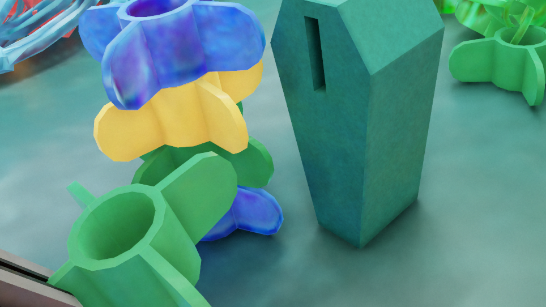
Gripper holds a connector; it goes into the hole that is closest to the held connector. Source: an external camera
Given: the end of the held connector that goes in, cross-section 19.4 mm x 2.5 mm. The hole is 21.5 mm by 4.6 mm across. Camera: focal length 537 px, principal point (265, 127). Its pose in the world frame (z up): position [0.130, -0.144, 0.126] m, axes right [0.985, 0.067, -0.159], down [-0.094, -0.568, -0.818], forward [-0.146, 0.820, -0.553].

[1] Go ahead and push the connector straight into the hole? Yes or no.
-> No. Tilt the connector's back end 8° up in the image and 6° toward the camera, pivoting on its leading end. Shift the connector 11 mm up in the image and 8 mm toward the camera. Then slide it straight in.
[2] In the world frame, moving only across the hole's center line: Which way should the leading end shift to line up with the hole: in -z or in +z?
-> +z
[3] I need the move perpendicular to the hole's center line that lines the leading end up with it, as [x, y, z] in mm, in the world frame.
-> [-0.5, 0.5, 14.1]
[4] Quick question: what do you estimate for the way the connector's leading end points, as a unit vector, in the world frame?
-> [0.68, 0.72, 0.18]
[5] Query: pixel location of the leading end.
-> (230, 167)
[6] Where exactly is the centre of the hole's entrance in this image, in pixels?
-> (315, 57)
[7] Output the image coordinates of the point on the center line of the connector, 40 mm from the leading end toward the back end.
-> (92, 292)
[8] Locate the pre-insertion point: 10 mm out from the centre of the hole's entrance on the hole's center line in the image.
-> (287, 74)
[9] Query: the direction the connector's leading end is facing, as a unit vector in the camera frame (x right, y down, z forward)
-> [0.69, -0.61, 0.39]
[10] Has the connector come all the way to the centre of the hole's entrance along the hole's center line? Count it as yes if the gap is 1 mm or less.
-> no
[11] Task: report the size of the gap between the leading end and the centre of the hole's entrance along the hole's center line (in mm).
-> 32 mm
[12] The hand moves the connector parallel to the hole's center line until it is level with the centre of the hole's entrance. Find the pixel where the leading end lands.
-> (323, 105)
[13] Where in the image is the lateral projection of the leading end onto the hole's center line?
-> (216, 116)
